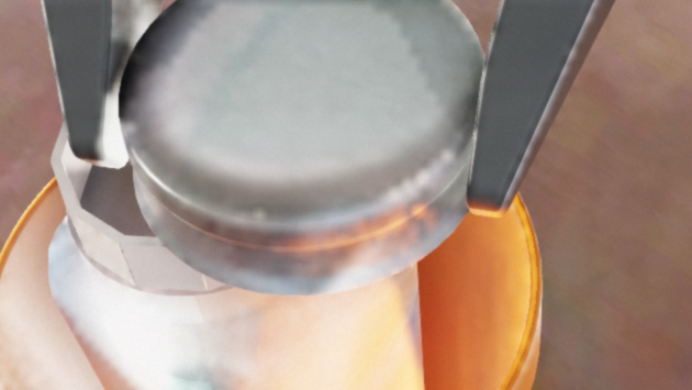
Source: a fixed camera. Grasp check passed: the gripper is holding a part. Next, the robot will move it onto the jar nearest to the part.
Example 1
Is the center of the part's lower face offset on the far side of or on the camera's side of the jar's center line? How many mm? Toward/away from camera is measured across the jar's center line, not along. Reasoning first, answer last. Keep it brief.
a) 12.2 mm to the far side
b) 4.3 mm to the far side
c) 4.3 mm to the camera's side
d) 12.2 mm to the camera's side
Leading end at (308,154), jar at (188,136)
Gap along the axis ≈ 4.2 mm
Pushed straight on, it lands at (313,177)
Its miss has a component of 73.2 px towards the camera
Scale that way ≈ 5.98 px/mm
Offset = 73.2 / 5.98 = 12.2 mm
Final answer: d

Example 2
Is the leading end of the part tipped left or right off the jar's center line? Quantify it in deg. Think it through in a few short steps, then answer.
Leading end at (308,154)
10 mm back along its center line: (301,95)
If it were straight, that would be at (295,95)
The difference has a component of 5.8 px right
At about 8.85 px/mm, that's 5.8 / 8.85 = 0.7 mm
Its upper end leans asin(0.7 / 10) = 4° that way, so its leading end points left
Final answer: 4 degrees left

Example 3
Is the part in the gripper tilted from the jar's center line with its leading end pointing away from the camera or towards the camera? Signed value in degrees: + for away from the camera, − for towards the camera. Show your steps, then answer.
Leading end at (308,154)
10 mm back along its center line: (301,95)
If it were straight, that would be at (295,95)
The difference has a component of 1.4 px towards the camera
At about 6.38 px/mm, that's 1.4 / 6.38 = 0.2 mm
Its upper end leans asin(0.2 / 10) = 1° that way, so its leading end points away from the camera
Final answer: 1
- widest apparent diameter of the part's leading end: 355 px
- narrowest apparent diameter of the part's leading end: 267 px
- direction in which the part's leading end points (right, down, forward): [0.13, 0.53, 0.84]
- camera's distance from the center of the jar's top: 19.2 cm
